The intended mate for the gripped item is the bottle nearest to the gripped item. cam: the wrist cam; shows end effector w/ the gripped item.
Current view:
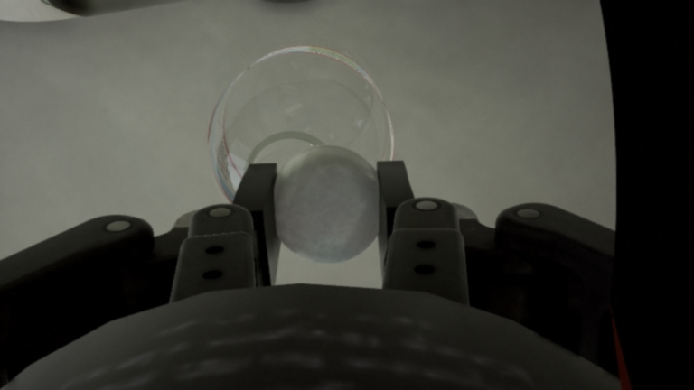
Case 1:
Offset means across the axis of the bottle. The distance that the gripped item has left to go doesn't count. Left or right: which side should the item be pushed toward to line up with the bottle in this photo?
left
